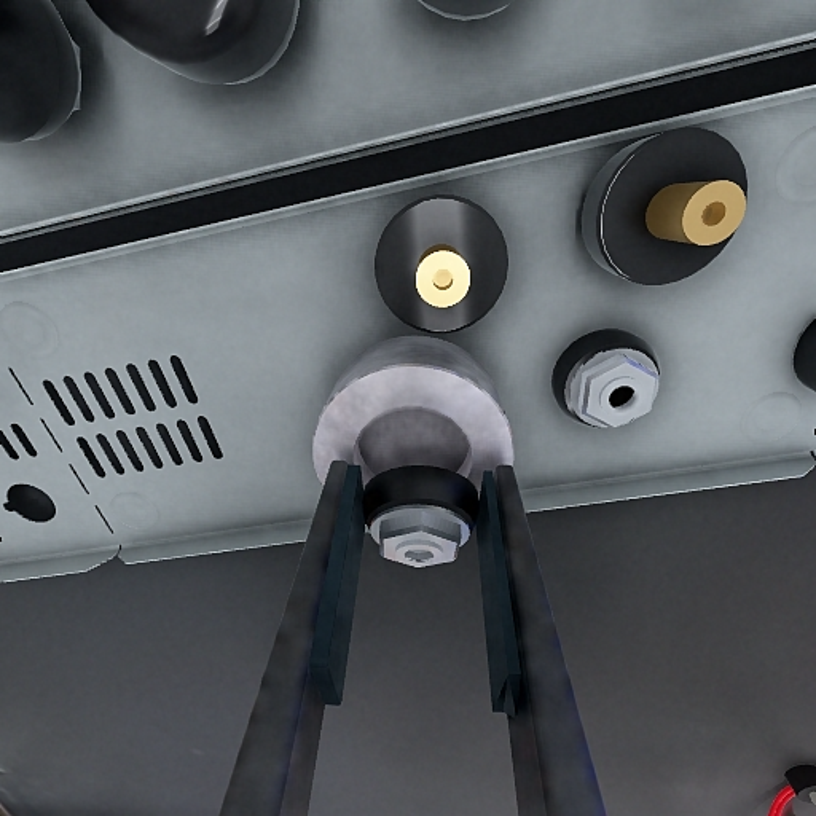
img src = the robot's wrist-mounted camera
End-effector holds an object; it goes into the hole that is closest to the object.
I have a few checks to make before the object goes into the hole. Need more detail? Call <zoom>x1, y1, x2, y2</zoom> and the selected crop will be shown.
<zoom>240, 300, 520, 580</zoom>
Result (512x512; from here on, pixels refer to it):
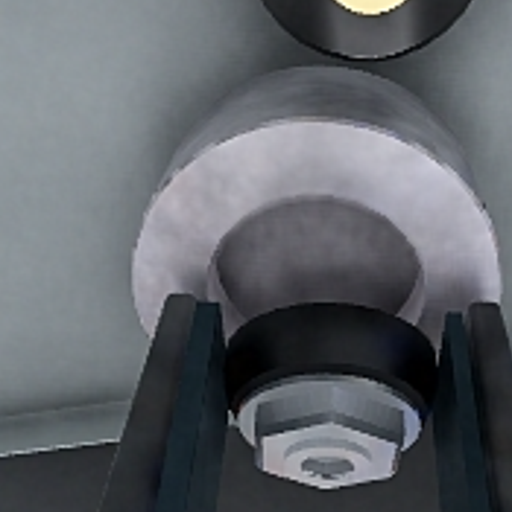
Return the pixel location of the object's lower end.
(330, 364)
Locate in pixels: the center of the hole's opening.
(315, 292)
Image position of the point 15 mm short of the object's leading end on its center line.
(327, 467)
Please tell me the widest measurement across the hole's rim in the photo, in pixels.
218 px
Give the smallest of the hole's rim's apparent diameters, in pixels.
184 px
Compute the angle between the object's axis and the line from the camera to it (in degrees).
59 degrees
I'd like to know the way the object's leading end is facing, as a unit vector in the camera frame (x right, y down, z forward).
[0.04, -0.73, 0.68]
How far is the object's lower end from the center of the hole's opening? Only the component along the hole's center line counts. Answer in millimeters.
9 mm
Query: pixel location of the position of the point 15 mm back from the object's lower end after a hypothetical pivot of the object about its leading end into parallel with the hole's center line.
(328, 439)
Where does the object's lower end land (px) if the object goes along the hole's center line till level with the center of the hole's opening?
(331, 328)
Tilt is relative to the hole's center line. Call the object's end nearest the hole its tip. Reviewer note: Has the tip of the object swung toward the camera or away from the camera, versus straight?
The tip has swung 21° toward the camera.
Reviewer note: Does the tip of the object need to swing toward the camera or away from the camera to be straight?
The tip needs to swing 21° away from the camera.
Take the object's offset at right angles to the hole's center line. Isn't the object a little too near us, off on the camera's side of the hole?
No
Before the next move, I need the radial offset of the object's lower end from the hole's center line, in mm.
7 mm
